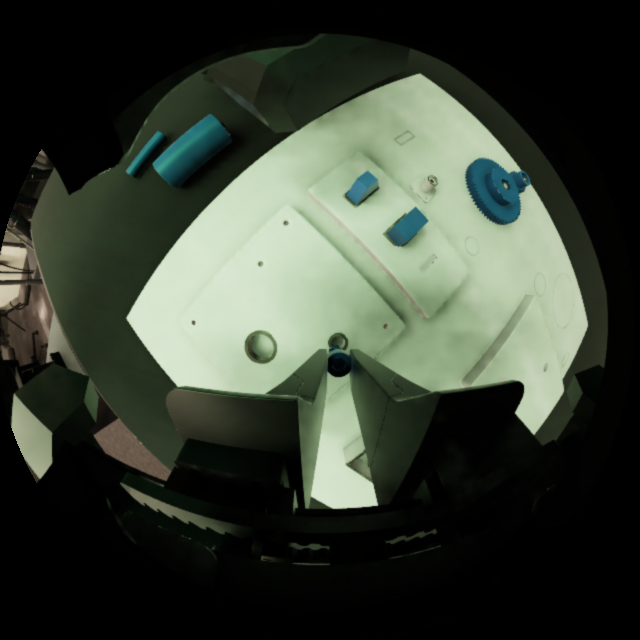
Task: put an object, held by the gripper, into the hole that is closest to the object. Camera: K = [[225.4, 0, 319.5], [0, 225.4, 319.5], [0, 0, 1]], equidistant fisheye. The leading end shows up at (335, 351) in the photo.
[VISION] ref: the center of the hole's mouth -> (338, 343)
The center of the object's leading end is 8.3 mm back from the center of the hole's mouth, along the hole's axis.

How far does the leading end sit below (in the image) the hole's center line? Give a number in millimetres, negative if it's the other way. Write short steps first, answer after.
Leading end at (335, 351), hole at (338, 343)
Gap along the axis ≈ 8.3 mm
Pushed straight in, it lands at (334, 348)
Its miss has a component of 5.1 px down in the image
Scale that way ≈ 1.57 px/mm
Offset = 5.1 / 1.57 = 3.2 mm
So: 3.2
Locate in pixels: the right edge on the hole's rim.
(345, 343)
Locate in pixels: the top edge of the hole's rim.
(338, 336)
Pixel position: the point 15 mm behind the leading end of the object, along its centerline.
(337, 358)
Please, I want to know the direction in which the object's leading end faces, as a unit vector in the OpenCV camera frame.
[0.00, -0.09, 1.00]
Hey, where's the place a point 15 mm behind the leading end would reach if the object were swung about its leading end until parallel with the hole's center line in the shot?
(337, 358)
